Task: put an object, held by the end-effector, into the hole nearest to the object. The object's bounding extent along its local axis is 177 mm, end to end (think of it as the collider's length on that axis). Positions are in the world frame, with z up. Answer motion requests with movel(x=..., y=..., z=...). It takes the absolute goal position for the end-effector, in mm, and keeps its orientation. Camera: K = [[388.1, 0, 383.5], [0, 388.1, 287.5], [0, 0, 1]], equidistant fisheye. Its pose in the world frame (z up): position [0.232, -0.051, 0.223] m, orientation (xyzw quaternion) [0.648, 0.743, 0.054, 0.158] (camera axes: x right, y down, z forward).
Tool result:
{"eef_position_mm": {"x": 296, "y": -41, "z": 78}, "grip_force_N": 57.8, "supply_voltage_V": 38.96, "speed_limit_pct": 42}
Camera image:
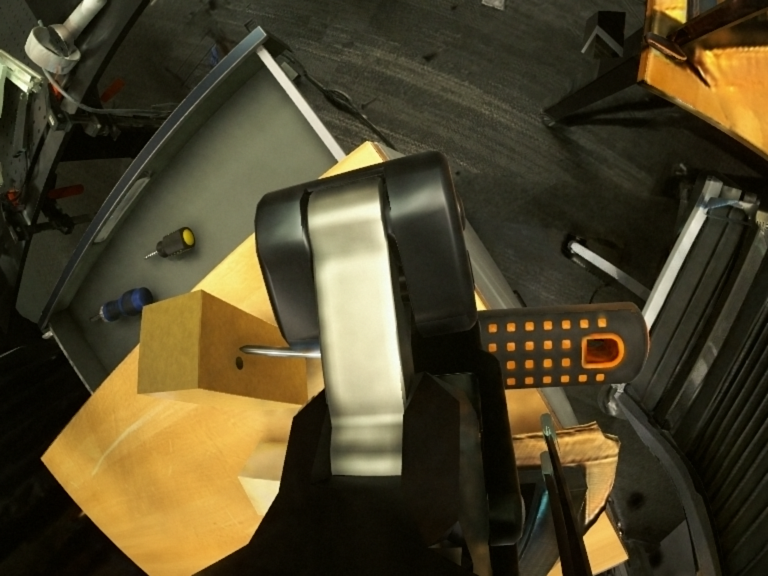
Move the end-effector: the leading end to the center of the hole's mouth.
movel(x=302, y=-40, z=81)
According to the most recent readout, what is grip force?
57.8 N
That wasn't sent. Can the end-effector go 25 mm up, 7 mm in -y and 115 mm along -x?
movel(x=181, y=-48, z=103)
